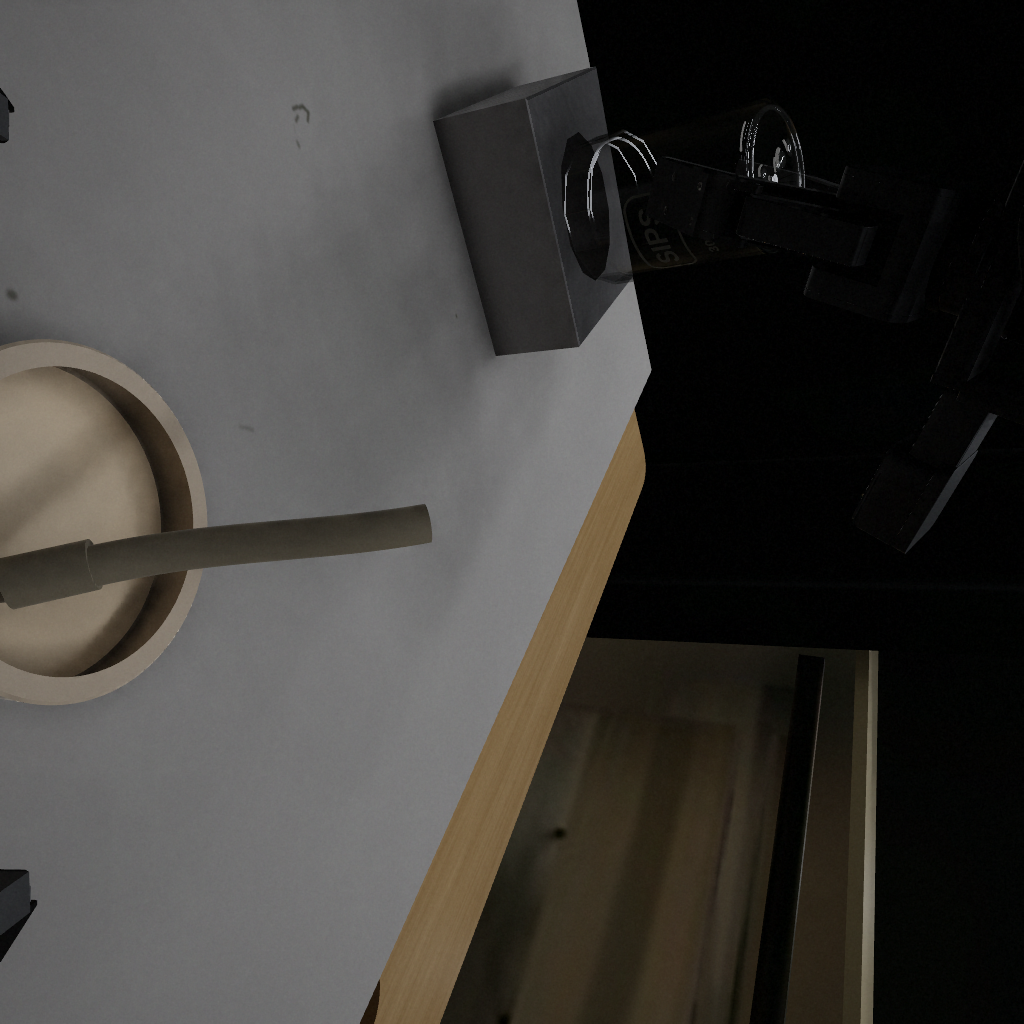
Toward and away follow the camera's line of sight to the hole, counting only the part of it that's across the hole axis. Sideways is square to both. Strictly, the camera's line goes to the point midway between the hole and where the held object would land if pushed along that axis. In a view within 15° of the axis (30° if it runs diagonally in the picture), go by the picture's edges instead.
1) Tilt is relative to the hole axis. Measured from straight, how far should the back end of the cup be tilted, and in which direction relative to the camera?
15.9°, away from the camera

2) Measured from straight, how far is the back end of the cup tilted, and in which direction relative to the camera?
15.9°, toward the camera

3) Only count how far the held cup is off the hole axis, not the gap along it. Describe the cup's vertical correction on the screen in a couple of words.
Move it up

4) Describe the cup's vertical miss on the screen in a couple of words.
Too far down

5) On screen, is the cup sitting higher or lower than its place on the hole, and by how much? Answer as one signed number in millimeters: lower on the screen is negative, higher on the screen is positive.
-3.8 mm

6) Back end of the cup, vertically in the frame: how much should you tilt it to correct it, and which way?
1.8°, down

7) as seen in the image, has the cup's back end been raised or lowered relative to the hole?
it's been raised.
